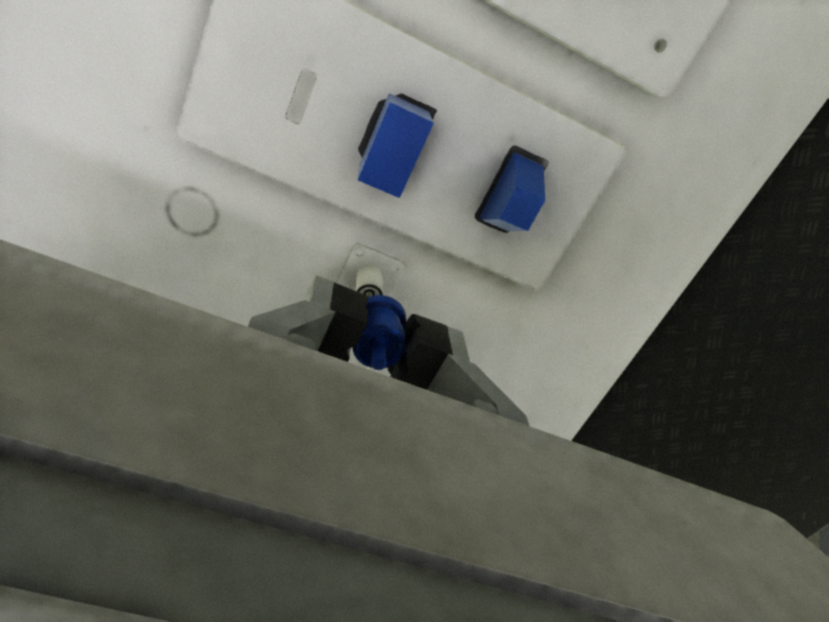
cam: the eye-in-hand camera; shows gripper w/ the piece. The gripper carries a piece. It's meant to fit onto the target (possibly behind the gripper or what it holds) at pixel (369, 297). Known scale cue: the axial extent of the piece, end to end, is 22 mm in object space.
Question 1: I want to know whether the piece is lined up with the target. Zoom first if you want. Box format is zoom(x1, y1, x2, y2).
zoom(320, 270, 460, 410)
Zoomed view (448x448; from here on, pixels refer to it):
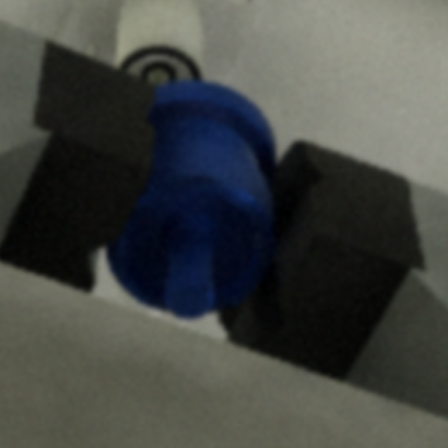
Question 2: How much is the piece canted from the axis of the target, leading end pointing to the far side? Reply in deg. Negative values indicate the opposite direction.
-2
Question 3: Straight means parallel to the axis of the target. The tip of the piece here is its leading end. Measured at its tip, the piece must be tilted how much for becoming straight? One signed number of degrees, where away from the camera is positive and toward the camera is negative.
+2°
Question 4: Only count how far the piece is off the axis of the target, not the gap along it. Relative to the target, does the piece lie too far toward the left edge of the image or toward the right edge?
It lies too far toward the right edge.
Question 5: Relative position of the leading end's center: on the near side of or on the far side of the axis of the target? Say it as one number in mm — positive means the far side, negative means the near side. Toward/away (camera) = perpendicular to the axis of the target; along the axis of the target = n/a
-2
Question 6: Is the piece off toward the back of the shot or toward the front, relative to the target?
Toward the front
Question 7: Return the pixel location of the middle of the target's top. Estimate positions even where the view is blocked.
(158, 87)
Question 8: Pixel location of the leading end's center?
(191, 151)
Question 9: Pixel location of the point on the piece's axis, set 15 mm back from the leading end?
(190, 249)
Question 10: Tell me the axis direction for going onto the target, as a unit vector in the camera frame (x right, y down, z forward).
[-0.06, -0.47, 0.88]
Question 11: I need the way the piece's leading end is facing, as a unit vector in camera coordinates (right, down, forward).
[-0.04, -0.51, 0.86]
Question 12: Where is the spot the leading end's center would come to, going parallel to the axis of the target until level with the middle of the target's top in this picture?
(190, 66)
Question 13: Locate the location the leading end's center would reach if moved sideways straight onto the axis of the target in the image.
(156, 173)
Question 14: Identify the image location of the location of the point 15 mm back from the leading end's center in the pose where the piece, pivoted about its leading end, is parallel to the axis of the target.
(191, 243)
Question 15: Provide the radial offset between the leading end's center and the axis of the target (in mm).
4
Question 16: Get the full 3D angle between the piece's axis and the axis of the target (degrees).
2
